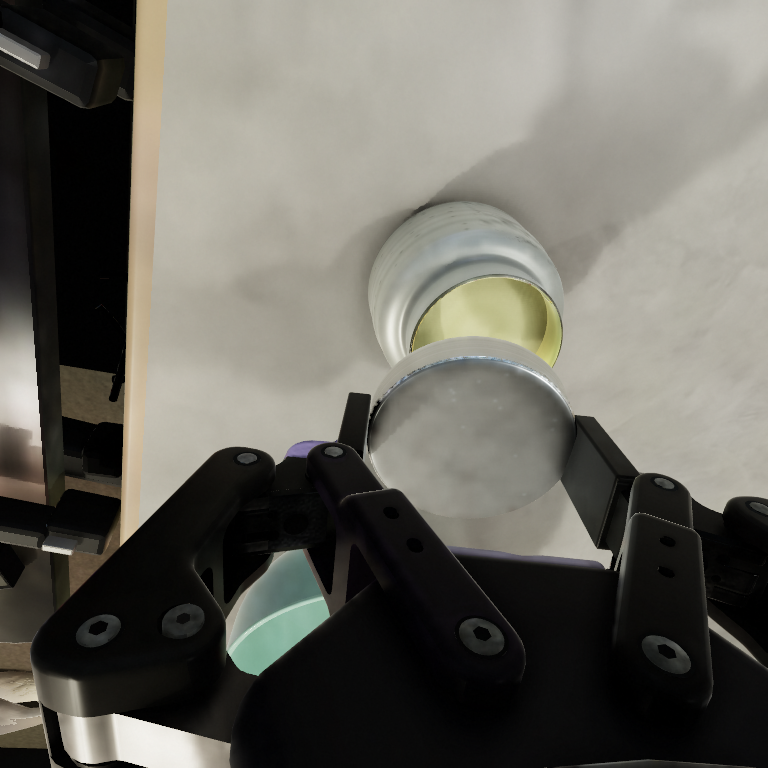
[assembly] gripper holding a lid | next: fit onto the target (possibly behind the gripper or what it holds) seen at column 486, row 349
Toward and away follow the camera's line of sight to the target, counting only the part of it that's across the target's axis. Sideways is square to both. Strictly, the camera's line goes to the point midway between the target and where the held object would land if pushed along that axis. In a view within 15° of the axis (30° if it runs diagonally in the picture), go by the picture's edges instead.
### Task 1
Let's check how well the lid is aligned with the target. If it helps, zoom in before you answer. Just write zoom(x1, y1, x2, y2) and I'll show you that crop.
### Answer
zoom(210, 160, 630, 580)
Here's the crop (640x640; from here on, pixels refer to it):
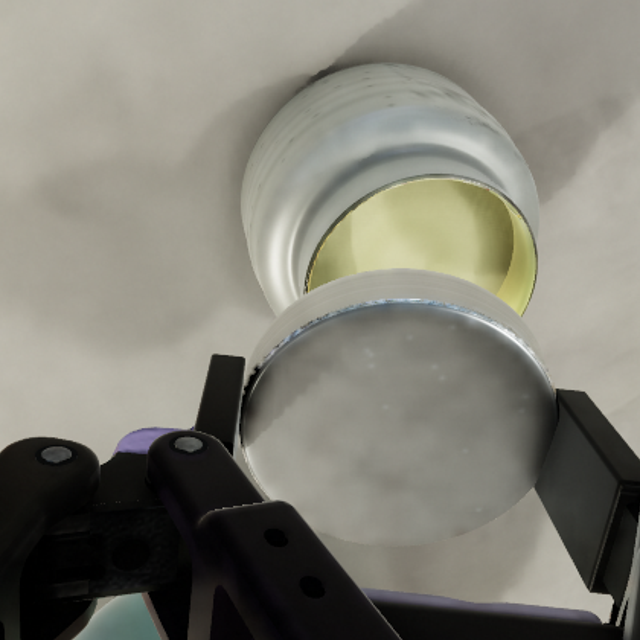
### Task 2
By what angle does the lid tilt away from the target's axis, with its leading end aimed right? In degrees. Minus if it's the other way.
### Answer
9
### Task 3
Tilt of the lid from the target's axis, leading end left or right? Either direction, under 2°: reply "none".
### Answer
Right
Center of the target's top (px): (421, 288)
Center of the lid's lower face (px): (392, 399)
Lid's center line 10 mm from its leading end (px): (395, 429)
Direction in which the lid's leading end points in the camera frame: [0.07, -0.55, 0.83]
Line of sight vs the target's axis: 33°
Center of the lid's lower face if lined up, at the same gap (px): (466, 369)
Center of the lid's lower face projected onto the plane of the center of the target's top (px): (359, 315)
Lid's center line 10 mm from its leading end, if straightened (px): (404, 429)
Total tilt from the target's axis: 10°
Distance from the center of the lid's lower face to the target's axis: 16.7 mm
